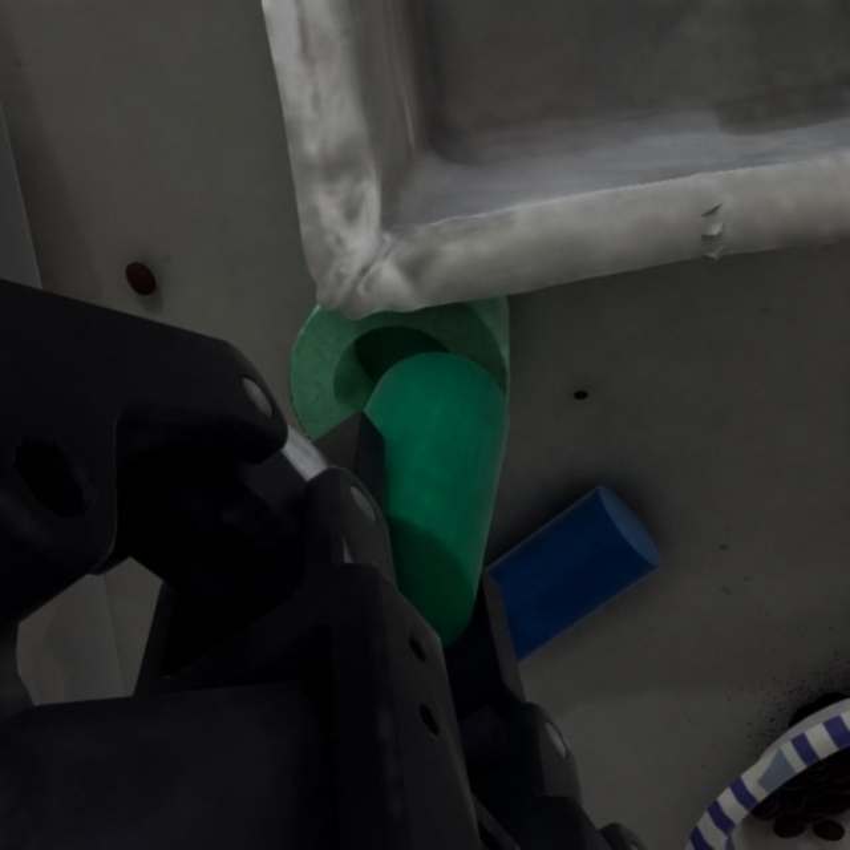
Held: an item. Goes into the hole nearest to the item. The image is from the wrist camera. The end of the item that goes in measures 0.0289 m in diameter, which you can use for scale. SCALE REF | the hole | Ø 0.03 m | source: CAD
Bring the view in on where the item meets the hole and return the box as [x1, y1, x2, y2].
[280, 230, 740, 690]
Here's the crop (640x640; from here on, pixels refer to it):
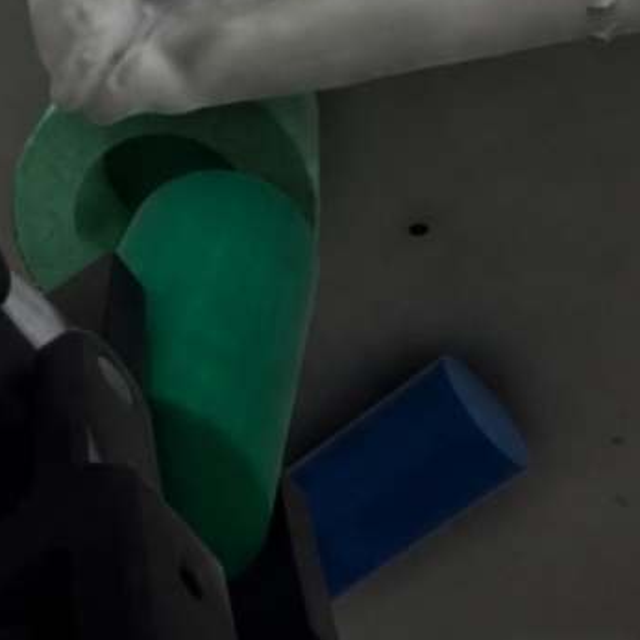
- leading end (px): (222, 258)
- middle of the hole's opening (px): (163, 219)
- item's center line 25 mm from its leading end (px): (193, 342)
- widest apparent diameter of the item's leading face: 194 px
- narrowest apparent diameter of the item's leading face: 170 px
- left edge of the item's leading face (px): (128, 233)
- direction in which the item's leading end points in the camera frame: [0.16, -0.45, 0.88]
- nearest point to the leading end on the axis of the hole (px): (146, 275)
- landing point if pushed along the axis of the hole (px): (231, 203)

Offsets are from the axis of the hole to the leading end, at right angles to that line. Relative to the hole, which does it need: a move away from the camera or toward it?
away

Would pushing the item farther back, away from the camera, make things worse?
No

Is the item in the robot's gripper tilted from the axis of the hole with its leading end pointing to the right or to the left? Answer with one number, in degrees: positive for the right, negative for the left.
4

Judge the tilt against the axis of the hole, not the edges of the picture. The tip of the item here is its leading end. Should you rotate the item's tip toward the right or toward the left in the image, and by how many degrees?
Toward the left, 4°

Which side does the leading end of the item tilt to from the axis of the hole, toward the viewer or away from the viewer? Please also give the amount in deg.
5° toward

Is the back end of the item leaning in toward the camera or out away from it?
away

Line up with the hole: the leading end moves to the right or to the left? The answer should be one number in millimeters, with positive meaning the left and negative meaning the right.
10.3

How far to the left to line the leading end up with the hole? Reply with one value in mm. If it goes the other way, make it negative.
10.3
